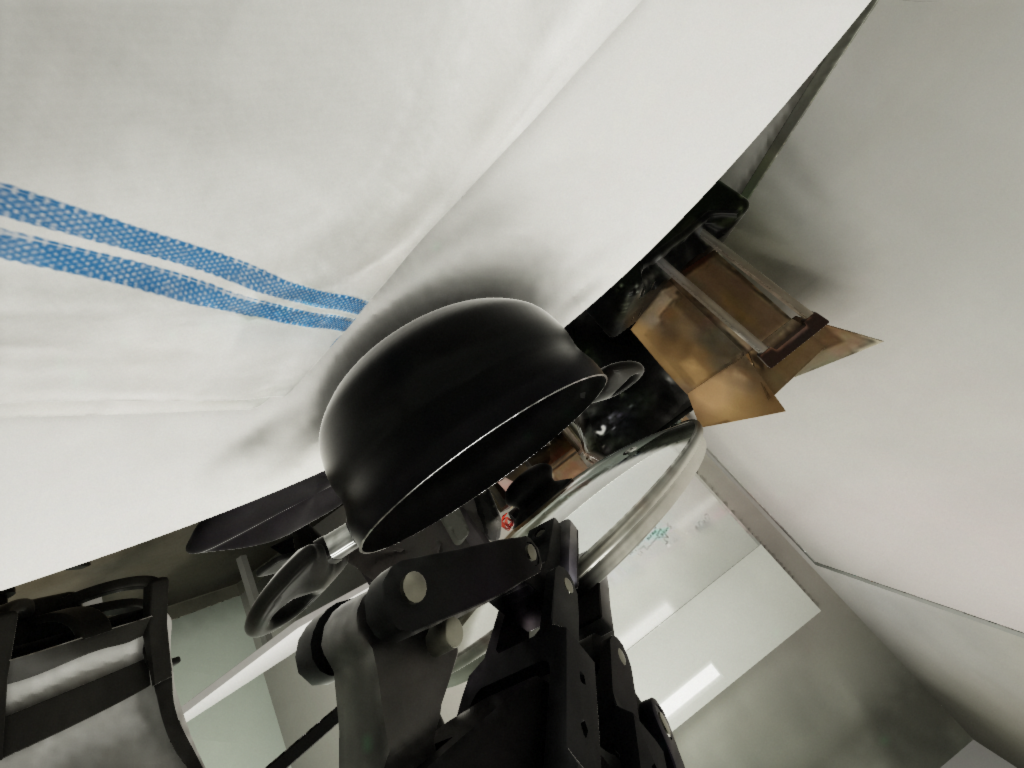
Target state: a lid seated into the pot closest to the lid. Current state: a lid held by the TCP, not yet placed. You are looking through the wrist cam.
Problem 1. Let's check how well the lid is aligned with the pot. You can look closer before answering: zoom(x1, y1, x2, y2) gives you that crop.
zoom(140, 230, 670, 760)
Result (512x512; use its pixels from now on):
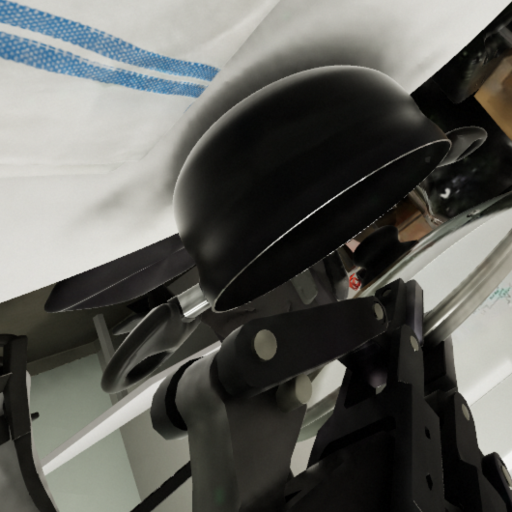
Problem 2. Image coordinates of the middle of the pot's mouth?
(346, 225)
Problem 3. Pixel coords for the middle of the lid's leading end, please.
(368, 236)
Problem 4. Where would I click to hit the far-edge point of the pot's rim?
(355, 235)
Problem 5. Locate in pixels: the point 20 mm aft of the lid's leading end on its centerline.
(383, 256)
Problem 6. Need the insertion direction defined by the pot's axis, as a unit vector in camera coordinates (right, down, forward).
[-0.57, -0.76, 0.32]
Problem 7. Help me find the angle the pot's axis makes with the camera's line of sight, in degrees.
82
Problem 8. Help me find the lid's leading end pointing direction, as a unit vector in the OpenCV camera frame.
[-0.61, -0.73, 0.31]
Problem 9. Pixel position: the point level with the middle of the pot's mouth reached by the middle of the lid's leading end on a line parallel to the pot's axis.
(354, 215)
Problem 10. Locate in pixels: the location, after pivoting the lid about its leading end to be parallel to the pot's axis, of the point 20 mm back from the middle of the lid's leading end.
(382, 256)
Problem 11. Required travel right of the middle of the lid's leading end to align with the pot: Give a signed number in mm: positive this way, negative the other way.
-11
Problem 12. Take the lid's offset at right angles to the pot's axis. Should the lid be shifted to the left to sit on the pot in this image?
Yes
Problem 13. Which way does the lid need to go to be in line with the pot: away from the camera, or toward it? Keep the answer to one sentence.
It needs to go away from the camera.
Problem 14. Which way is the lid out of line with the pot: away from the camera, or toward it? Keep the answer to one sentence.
It is out of line toward the camera.
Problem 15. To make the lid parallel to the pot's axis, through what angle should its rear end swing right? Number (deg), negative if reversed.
-3
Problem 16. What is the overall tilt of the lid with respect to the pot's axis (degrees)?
3
